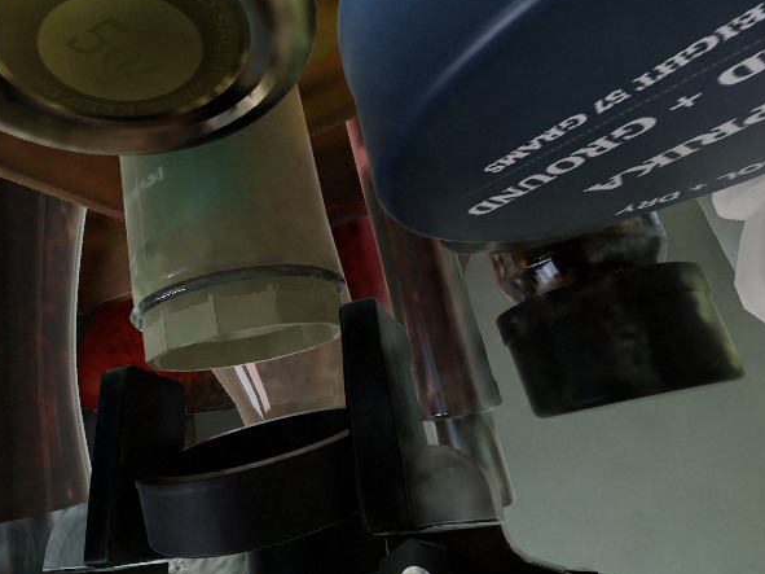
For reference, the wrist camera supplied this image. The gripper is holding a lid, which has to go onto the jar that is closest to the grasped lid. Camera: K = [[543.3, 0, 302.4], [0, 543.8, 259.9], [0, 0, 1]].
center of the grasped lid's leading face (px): [262, 438]
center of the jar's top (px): [248, 349]
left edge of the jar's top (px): [147, 367]
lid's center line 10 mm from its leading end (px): [274, 489]
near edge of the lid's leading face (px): [268, 463]
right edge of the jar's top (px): [345, 332]
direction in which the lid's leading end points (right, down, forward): [-0.24, -0.96, 0.13]
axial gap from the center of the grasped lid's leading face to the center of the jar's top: 19.1 mm
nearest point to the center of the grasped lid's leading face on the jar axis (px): [262, 438]
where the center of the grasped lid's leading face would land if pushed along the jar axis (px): [247, 344]
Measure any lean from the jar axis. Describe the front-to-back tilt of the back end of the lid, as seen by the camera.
Leaning away from the camera
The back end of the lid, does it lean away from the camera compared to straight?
Yes
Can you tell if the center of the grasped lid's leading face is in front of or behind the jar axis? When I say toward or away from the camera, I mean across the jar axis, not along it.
in front
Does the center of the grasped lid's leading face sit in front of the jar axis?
yes
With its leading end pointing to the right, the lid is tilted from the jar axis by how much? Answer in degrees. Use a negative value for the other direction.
-4
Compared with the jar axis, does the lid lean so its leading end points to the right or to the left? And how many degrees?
4° left
